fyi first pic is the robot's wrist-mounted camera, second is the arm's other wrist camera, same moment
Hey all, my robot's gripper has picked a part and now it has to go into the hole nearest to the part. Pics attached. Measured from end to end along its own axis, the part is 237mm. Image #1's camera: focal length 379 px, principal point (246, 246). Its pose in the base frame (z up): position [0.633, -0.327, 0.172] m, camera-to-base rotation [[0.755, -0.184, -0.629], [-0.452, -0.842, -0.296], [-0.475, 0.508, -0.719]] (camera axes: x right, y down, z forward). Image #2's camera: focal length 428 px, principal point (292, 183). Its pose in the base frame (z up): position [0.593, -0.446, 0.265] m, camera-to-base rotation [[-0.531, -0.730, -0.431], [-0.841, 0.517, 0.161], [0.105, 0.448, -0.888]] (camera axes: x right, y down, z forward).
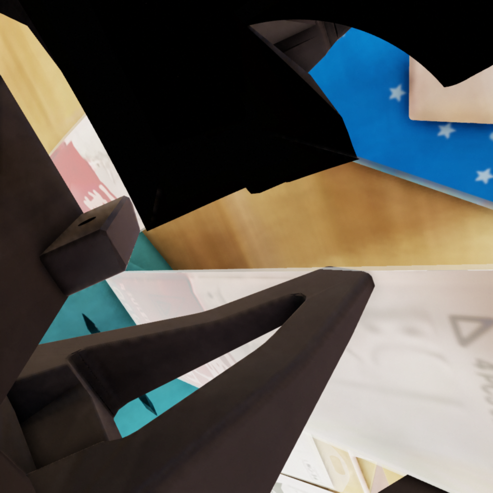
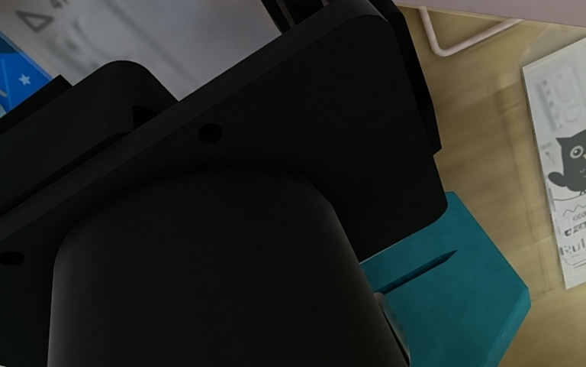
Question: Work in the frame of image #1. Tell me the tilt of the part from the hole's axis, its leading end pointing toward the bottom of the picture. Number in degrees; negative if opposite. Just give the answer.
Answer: 5
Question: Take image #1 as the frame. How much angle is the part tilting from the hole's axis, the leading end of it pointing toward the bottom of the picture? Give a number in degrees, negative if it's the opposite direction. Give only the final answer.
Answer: 5
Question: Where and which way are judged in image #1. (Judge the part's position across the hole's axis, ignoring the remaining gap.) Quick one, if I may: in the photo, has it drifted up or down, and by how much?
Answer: Up, 25 mm
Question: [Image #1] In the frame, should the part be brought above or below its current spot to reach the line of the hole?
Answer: Below
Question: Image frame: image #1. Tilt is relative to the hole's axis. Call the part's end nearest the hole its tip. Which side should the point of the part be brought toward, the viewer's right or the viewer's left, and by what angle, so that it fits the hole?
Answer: The viewer's right, 7°
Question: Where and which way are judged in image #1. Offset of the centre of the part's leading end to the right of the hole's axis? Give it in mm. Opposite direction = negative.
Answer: 10
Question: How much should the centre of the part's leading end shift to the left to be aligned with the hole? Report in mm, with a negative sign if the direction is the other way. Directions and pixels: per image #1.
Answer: 10
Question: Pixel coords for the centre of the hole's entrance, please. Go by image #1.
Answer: (121, 367)
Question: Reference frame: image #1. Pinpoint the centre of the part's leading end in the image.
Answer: (137, 326)
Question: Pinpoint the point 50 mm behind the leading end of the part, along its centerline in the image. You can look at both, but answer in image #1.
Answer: (175, 336)
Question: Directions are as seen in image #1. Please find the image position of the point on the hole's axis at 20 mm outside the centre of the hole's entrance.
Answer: (129, 377)
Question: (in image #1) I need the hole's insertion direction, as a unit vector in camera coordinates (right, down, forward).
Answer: [-0.52, -0.02, 0.85]
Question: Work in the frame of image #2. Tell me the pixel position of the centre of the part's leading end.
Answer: (353, 268)
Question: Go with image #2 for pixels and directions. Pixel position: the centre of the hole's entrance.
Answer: (392, 286)
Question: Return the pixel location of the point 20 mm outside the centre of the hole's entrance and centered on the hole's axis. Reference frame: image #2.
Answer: (381, 273)
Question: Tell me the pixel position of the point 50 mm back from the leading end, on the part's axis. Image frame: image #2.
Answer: (315, 224)
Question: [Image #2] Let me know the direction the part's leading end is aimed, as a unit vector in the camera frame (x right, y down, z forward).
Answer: [0.50, 0.60, 0.63]
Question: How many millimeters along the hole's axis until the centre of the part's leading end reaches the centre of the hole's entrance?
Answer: 1 mm
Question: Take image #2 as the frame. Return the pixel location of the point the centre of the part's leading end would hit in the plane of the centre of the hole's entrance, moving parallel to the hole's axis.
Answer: (354, 269)
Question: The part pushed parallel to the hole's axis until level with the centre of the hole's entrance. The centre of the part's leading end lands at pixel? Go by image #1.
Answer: (136, 326)
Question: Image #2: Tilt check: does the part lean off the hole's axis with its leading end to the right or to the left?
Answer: right
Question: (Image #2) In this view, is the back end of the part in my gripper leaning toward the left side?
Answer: Yes
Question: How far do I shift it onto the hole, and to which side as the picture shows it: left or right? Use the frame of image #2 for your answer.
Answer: 22 mm to the right
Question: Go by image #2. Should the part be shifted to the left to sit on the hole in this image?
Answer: No
